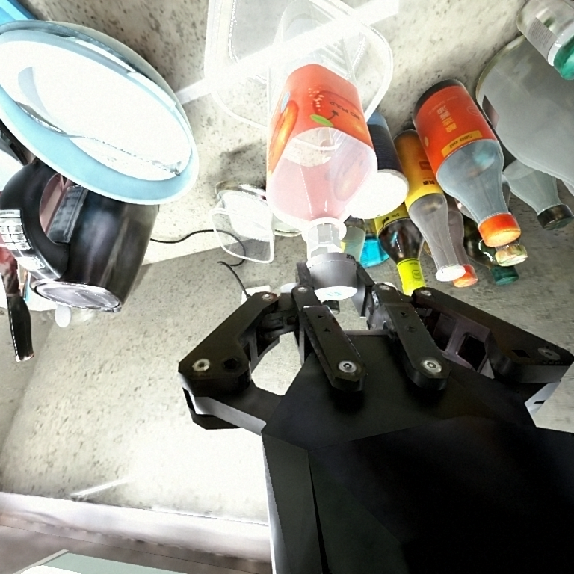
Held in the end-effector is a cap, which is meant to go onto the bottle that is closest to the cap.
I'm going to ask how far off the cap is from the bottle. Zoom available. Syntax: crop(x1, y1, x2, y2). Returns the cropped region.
crop(270, 160, 420, 310)
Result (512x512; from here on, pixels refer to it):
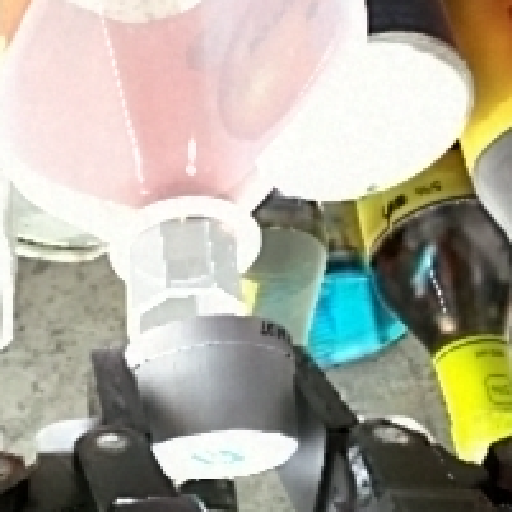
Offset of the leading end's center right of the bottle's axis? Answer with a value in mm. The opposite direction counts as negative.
3.6
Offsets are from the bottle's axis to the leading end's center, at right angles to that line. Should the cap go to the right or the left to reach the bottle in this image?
The left
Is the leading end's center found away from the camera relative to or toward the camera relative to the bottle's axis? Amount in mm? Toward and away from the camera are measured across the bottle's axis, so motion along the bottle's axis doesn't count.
toward, 13.6 mm
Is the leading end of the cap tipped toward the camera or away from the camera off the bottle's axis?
toward
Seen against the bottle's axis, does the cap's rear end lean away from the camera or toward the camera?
away
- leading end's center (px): (207, 347)
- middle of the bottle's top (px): (186, 322)
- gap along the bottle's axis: 15.0 mm
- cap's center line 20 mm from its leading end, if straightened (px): (218, 442)
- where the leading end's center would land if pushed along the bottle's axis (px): (200, 283)
